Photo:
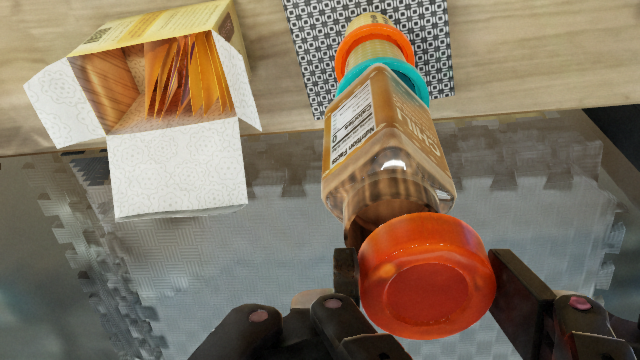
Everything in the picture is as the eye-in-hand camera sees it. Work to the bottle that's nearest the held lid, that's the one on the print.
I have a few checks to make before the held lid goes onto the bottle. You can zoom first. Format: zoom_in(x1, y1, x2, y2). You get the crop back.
zoom_in(320, 120, 550, 350)
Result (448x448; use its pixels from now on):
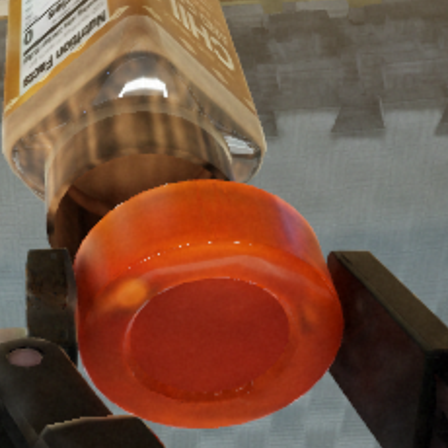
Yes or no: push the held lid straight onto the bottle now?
No. Move the held lid 7.6 mm left and 2.6 mm toward the camera. Then guide it straight on.
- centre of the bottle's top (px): (143, 226)
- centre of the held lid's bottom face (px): (195, 279)
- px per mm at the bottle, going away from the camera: 4.0
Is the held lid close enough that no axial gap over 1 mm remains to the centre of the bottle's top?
no
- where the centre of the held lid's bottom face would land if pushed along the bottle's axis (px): (185, 231)
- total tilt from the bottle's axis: 2°
